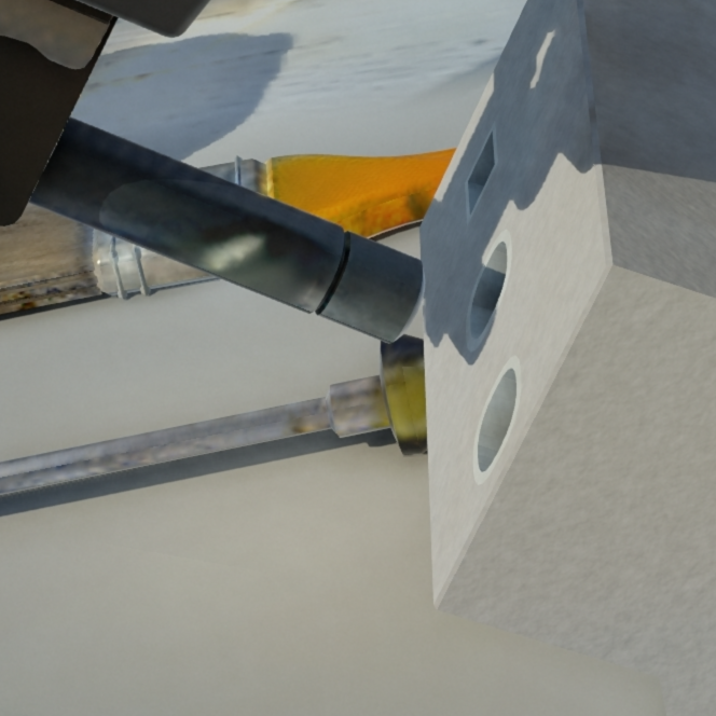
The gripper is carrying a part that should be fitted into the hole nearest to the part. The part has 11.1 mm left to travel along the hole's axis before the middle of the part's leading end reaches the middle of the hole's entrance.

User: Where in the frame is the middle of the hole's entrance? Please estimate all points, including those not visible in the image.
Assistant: (488, 290)

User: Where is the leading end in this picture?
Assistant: (411, 304)

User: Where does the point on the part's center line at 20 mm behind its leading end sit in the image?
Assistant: (269, 247)

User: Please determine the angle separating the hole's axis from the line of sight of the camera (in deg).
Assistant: 76.1°

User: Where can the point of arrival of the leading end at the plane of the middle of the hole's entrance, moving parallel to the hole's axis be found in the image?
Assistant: (492, 330)

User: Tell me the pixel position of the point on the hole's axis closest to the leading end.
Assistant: (409, 265)

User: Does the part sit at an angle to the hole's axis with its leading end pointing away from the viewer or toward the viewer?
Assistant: away

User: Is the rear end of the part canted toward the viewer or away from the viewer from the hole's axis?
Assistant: toward

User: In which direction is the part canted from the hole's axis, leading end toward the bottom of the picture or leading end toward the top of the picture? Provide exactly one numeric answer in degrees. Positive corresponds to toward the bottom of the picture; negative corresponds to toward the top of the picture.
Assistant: 3.9

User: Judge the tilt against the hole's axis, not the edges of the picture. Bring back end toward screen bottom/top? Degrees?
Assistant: Toward screen bottom, 3.9°

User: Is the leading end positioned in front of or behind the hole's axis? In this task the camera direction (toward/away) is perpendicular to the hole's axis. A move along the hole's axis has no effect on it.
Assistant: in front

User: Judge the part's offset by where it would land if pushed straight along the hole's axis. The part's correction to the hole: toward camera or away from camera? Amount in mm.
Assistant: Away from camera, 8.3 mm.
